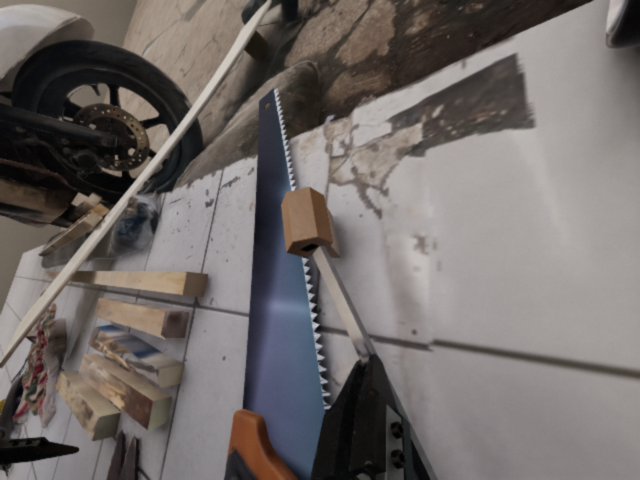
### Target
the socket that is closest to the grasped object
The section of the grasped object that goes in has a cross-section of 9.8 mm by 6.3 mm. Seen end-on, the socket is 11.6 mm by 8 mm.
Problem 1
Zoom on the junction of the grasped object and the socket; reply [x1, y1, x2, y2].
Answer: [270, 210, 370, 310]
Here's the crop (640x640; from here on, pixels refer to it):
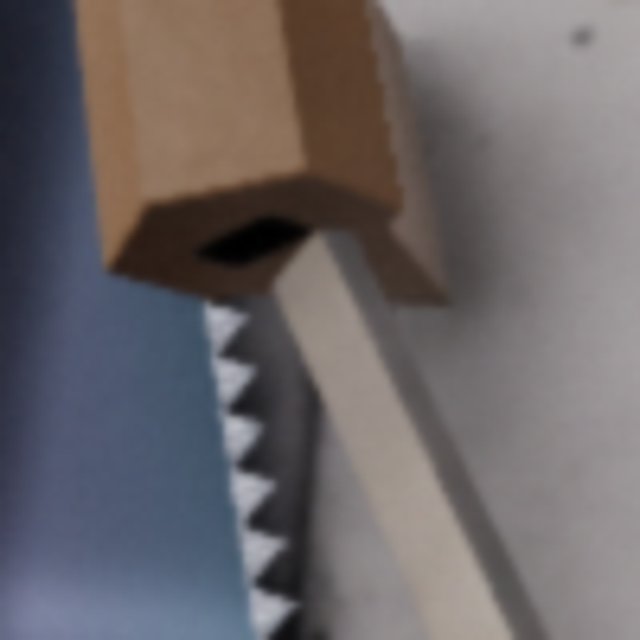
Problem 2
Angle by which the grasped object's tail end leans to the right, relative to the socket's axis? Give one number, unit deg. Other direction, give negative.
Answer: 14
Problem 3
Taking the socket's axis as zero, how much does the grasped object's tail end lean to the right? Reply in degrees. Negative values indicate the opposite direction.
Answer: 14
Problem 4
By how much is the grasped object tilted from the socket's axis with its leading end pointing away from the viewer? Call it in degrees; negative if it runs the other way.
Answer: 4
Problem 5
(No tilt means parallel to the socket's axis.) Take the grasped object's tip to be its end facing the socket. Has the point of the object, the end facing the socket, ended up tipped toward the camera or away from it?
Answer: Away from it
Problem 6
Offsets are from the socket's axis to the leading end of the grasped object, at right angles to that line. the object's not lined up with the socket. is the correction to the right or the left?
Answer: to the left
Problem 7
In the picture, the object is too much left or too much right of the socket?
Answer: Too much right
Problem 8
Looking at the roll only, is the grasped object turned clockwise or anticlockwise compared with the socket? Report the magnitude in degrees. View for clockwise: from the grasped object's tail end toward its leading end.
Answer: Unclear from this view: probably between 17 degrees clockwise and 16 degrees anticlockwise. A closer look or another angle would help.
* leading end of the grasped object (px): (311, 256)
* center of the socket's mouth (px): (253, 242)
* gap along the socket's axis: 5.0 mm
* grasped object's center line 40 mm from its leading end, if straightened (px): (372, 630)
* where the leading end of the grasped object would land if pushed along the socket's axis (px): (304, 214)
